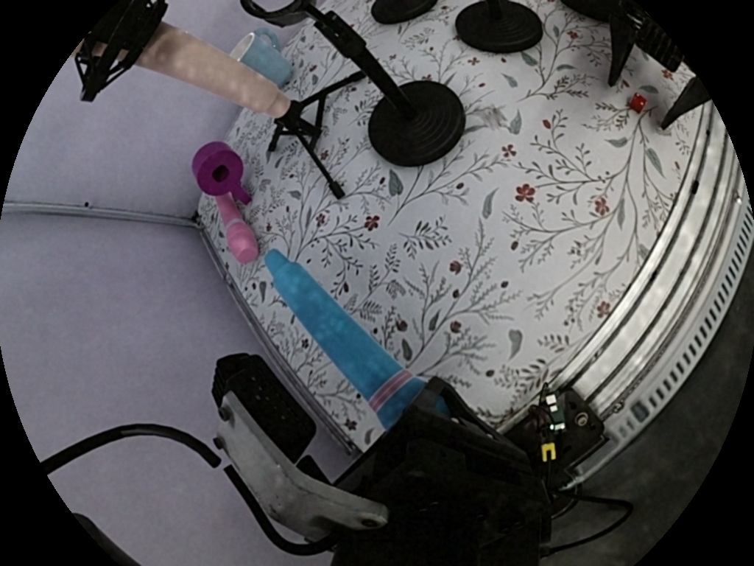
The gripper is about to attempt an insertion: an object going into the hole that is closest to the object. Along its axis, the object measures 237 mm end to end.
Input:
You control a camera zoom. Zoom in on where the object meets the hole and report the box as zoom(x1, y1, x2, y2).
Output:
zoom(100, 130, 320, 350)
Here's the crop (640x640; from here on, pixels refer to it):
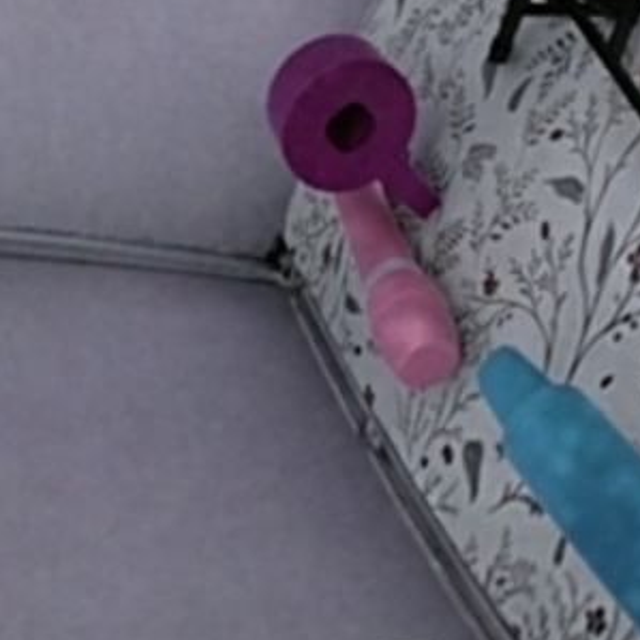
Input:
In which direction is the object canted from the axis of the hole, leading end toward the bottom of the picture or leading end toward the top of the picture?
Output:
down
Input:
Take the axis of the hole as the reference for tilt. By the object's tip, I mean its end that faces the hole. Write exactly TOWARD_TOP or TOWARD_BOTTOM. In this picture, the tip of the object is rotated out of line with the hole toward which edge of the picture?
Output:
TOWARD_BOTTOM
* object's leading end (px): [497, 366]
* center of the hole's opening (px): [350, 128]
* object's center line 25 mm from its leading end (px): [530, 406]
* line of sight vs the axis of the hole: 28.6 deg
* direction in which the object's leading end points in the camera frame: [-0.67, -0.58, 0.46]
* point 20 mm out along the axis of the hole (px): [361, 142]
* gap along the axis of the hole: 202 mm
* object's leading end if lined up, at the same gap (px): [521, 355]
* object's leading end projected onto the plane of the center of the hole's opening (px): [334, 134]
